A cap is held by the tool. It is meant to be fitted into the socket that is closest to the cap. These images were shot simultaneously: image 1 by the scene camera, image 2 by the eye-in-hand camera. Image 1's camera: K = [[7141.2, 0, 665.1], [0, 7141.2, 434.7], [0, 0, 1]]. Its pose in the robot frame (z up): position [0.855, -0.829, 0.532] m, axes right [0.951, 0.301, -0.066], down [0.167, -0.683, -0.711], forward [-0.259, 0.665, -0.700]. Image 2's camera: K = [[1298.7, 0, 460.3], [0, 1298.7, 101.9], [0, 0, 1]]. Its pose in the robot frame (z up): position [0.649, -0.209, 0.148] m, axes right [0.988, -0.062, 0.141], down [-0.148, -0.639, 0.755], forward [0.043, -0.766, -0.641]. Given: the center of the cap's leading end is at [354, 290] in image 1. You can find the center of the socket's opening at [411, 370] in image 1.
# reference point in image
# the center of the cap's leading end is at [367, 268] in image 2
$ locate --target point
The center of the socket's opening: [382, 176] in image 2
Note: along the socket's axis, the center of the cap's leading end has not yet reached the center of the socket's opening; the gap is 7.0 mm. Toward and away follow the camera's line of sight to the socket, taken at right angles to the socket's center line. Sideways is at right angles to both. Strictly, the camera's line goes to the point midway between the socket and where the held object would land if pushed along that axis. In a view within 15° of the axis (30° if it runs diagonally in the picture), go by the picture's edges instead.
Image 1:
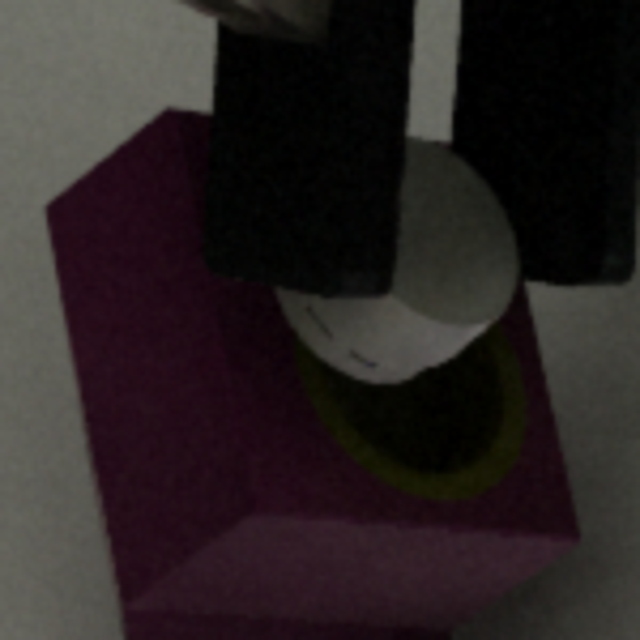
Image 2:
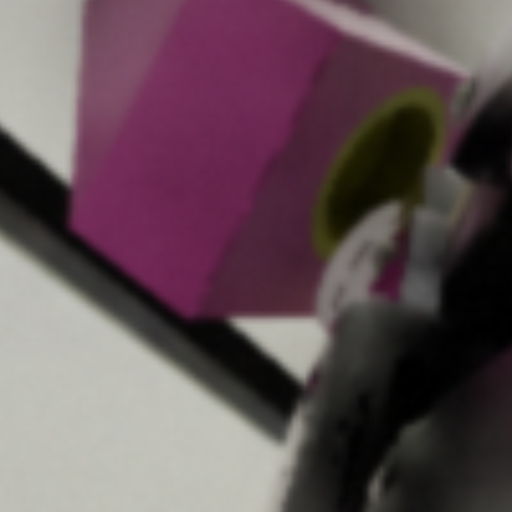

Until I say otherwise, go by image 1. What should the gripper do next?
Move the cap 10 mm down in the image and 7 mm farther from the camera. Then guide it straight in.
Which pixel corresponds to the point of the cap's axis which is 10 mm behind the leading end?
[413, 245]
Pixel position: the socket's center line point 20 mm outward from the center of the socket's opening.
[526, 285]
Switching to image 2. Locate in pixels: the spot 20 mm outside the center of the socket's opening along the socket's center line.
[493, 248]
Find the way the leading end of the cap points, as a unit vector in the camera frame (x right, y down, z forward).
[-0.77, -0.44, 0.46]
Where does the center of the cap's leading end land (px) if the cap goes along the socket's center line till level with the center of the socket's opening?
[330, 242]
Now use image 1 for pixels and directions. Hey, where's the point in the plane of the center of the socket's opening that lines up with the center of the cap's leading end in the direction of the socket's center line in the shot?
[314, 320]
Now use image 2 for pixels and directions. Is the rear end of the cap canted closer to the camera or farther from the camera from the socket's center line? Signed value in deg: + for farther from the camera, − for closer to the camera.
-1.4
